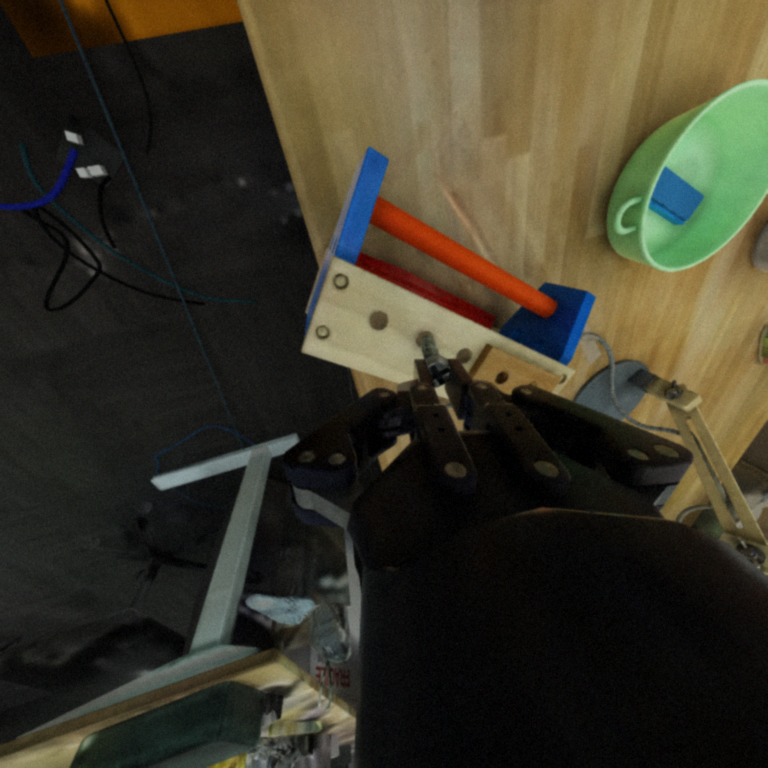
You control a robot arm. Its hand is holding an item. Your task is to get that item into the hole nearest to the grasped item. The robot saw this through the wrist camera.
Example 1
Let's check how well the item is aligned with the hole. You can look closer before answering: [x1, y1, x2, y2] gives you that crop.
[380, 290, 480, 390]
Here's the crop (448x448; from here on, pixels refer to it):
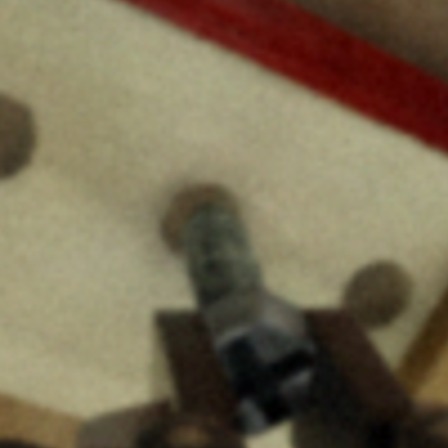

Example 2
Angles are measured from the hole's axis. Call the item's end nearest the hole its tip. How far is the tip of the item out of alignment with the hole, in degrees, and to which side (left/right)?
11.8 degrees, right

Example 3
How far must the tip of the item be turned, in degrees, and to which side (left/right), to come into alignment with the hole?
11.8 degrees, left

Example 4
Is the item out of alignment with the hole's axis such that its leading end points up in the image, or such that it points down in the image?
Up

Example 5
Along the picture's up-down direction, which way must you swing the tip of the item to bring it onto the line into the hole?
Downward
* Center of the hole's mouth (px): (201, 222)
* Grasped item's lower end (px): (207, 220)
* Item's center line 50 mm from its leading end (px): (255, 376)
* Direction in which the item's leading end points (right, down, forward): [0.00, -0.57, 0.82]
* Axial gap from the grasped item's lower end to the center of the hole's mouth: 4.7 mm
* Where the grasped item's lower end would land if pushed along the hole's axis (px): (198, 210)
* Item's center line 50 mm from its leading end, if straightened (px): (333, 345)
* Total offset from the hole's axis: 2.4 mm
